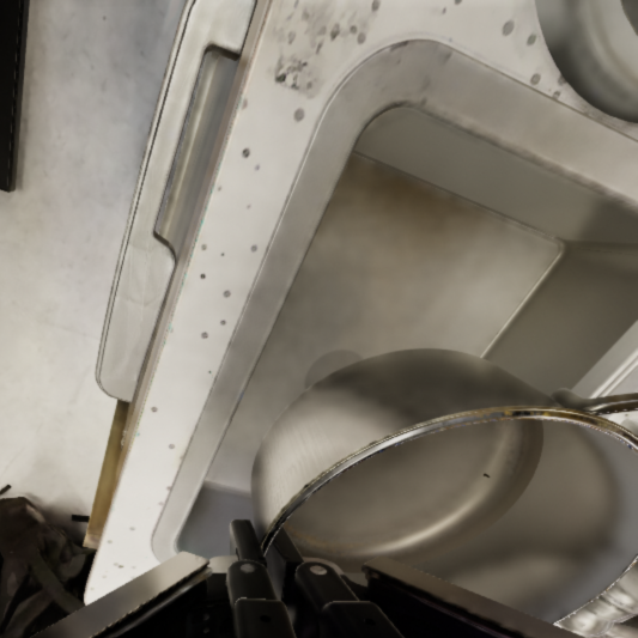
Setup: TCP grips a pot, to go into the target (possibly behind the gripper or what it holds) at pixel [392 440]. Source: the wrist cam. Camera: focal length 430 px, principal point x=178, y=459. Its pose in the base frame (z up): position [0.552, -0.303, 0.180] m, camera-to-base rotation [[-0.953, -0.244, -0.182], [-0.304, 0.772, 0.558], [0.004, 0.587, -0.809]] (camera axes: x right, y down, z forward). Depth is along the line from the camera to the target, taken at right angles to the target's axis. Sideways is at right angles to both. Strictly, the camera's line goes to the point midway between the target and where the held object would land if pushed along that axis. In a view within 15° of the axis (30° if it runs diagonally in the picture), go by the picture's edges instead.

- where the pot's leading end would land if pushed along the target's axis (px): x=363, y=441
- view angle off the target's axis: 41.8 degrees
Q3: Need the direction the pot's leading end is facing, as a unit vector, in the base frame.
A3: [-0.01, -0.02, -1.00]
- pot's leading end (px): x=376, y=463
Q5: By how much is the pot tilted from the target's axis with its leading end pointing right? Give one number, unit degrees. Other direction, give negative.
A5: 1.3
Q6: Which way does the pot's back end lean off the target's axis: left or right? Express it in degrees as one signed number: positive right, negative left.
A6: -1.3
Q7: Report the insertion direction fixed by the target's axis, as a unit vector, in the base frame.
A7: [0.00, 0.00, -1.00]
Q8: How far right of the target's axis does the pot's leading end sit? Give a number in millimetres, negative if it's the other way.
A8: -11.2
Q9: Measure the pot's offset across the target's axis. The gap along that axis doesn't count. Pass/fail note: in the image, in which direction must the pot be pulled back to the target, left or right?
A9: Right
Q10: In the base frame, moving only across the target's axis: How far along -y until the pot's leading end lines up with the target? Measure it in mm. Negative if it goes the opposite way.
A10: 5.0
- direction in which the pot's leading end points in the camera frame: [0.01, -0.60, 0.80]
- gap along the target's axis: 17.7 mm
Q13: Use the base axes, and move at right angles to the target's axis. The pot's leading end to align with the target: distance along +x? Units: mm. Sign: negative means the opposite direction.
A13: -13.1
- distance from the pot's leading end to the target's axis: 14.1 mm
